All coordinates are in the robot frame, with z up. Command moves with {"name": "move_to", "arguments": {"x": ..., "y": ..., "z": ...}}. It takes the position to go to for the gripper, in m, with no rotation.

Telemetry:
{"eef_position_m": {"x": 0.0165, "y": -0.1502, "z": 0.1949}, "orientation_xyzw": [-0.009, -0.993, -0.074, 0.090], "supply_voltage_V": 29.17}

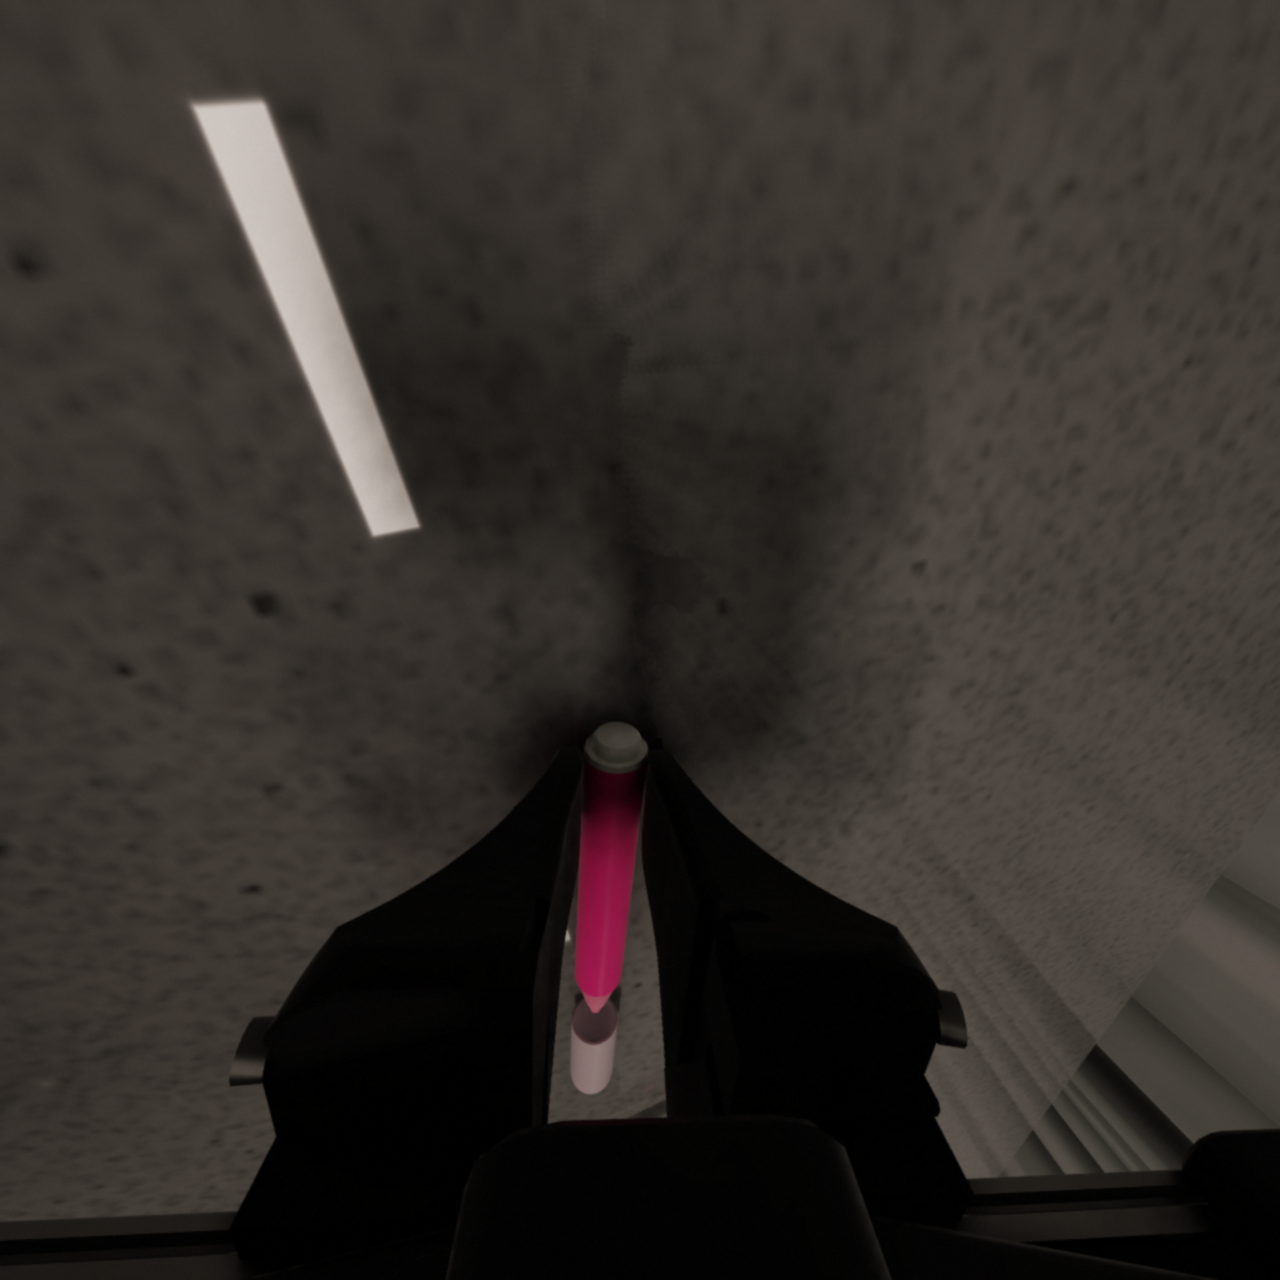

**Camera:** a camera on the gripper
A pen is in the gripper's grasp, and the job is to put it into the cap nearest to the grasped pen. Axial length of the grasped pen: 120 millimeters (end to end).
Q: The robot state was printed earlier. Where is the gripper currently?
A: {"x": 0.0165, "y": -0.1502, "z": 0.1949}
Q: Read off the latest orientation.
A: [-0.009, -0.993, -0.074, 0.090]
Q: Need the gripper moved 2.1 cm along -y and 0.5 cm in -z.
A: {"name": "move_to", "arguments": {"x": 0.0165, "y": -0.1712, "z": 0.1899}}
